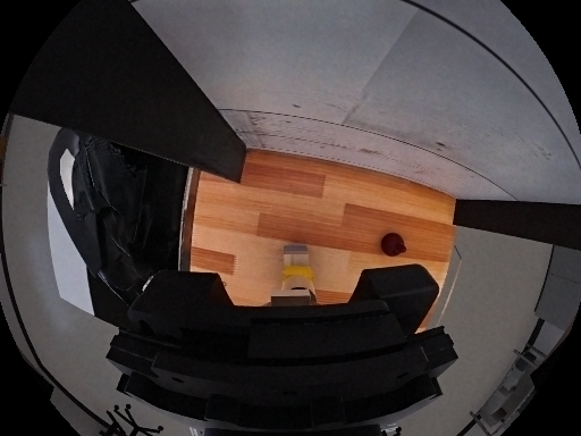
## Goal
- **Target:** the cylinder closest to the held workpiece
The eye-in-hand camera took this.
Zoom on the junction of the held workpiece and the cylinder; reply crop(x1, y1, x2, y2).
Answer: crop(230, 230, 350, 350)
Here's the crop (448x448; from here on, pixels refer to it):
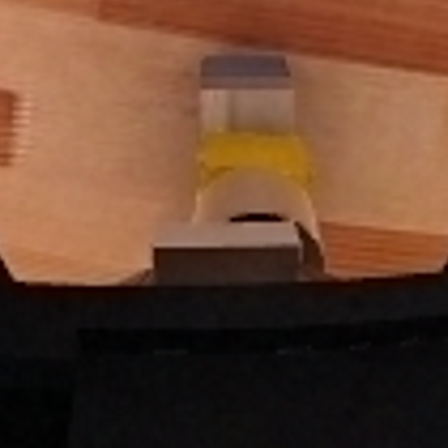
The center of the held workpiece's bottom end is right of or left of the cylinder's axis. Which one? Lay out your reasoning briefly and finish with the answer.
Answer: Leading end at (225,283), cylinder at (258,272)
Gap along the axis ≈ 3.9 mm
Pushed straight on, it lands at (225,275)
Its miss has a component of 32.9 px left
Scale that way ≈ 4.51 px/mm
Offset = 32.9 / 4.51 = 7.3 mm
So: Left
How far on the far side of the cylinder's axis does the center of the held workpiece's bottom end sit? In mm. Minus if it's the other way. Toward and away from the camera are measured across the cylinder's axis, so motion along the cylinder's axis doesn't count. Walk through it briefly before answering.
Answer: Leading end at (225,283), cylinder at (258,272)
Gap along the axis ≈ 3.9 mm
Pushed straight on, it lands at (225,275)
Its miss has a component of 0.8 px farther from the camera
Scale that way ≈ 3.86 px/mm
Offset = 0.8 / 3.86 = 0.2 mm
So: 0.2
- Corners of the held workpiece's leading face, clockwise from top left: (155,222), (294,220), (292,338), (160,341)
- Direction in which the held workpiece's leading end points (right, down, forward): [-0.02, 0.00, 1.00]
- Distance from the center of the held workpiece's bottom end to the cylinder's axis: 7.3 mm
